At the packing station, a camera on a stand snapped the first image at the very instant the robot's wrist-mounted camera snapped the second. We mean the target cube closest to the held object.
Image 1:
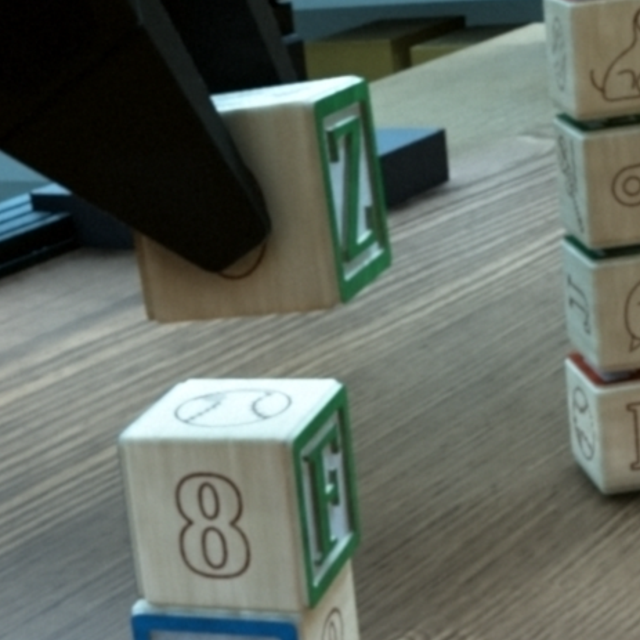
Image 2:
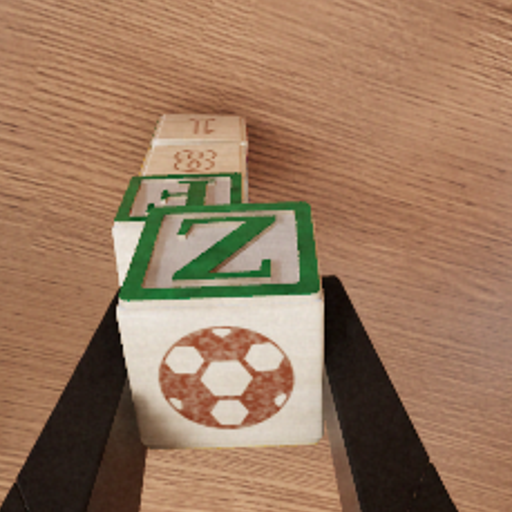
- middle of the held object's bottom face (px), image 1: [273, 295]
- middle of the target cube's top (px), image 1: [232, 405]
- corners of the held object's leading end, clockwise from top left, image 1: [147, 326], [214, 283], [393, 266], [342, 310]
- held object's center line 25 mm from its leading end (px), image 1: [248, 130]
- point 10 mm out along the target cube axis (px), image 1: [225, 347]
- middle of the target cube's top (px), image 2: [183, 278]
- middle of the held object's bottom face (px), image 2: [235, 271]
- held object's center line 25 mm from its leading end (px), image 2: [228, 359]
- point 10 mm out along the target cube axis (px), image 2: [180, 302]
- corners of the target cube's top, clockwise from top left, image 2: [109, 223], [245, 217], [249, 329], [125, 335]
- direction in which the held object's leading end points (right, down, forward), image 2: [-0.02, -0.47, 0.88]
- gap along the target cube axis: 22.0 mm
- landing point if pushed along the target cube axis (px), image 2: [234, 222]
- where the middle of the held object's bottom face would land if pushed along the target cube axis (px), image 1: [290, 433]
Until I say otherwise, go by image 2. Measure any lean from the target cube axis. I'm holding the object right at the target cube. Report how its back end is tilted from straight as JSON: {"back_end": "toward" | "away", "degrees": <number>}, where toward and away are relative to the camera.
{"back_end": "away", "degrees": 4}
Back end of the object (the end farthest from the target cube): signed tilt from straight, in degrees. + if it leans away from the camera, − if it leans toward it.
4°
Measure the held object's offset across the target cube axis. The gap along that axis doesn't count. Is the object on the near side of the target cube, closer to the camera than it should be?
Yes
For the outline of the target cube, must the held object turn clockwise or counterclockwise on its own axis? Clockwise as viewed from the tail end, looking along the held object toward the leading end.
clockwise
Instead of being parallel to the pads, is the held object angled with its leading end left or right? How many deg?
0 deg
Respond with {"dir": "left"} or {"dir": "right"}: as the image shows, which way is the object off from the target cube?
{"dir": "right"}
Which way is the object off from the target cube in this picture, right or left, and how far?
Right, 10.9 mm
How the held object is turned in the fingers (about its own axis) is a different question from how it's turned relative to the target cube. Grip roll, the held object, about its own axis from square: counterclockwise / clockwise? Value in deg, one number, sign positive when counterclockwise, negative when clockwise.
-1
